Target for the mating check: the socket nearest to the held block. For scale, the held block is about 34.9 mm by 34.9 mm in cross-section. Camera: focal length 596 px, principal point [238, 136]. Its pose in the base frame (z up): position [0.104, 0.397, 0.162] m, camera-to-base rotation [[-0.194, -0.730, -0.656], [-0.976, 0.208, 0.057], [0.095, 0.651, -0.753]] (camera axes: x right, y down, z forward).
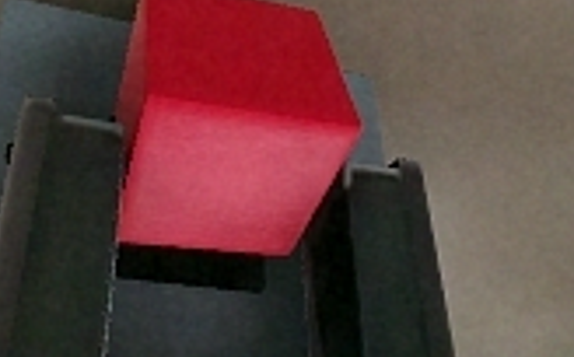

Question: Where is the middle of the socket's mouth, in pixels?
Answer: [184, 201]

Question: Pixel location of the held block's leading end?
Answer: [196, 182]

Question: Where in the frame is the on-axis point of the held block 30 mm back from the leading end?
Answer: [239, 67]

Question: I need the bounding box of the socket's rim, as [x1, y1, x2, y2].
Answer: [86, 114, 264, 294]

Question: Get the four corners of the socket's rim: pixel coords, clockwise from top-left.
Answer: [109, 114], [262, 142], [264, 294], [86, 274]

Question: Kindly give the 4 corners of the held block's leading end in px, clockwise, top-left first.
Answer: [113, 114], [263, 135], [290, 259], [107, 244]

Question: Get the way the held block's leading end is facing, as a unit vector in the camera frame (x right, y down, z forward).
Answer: [-0.29, 0.72, 0.64]

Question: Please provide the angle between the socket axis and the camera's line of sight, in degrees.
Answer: 27 degrees

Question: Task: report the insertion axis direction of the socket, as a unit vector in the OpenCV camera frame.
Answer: [-0.32, 0.48, 0.81]

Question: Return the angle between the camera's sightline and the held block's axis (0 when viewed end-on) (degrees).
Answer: 45 degrees

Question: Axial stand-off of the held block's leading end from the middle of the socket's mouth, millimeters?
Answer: 10.7 mm

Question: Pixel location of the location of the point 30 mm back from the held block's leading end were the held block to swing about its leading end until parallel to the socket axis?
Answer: [245, 105]

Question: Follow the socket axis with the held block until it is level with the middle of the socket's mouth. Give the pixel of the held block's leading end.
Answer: [183, 202]

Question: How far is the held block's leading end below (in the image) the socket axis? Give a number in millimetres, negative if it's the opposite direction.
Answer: +0.4

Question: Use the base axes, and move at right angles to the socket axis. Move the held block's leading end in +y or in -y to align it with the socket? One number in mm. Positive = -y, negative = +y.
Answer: +0.2

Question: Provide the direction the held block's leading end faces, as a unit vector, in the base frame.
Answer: [-0.88, 0.47, -0.04]

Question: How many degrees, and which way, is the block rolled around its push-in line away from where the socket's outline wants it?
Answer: 2° counterclockwise.

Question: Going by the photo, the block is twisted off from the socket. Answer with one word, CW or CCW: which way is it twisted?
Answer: CCW

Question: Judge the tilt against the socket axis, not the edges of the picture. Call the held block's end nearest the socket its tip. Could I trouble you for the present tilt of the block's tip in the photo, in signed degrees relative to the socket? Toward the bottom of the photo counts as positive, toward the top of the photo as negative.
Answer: +17°

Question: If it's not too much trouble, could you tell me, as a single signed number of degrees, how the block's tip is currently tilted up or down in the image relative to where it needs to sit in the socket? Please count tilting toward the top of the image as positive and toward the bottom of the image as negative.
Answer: -17°

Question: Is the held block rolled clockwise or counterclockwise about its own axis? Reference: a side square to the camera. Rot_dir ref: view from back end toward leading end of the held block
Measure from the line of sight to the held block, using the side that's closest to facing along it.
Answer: Counterclockwise

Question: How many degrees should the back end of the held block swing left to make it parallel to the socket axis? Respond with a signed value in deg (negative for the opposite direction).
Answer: -1

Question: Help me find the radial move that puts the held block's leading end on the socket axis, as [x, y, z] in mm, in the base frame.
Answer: [0.1, -0.2, -0.4]

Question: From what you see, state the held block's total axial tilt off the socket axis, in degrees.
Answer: 17 degrees
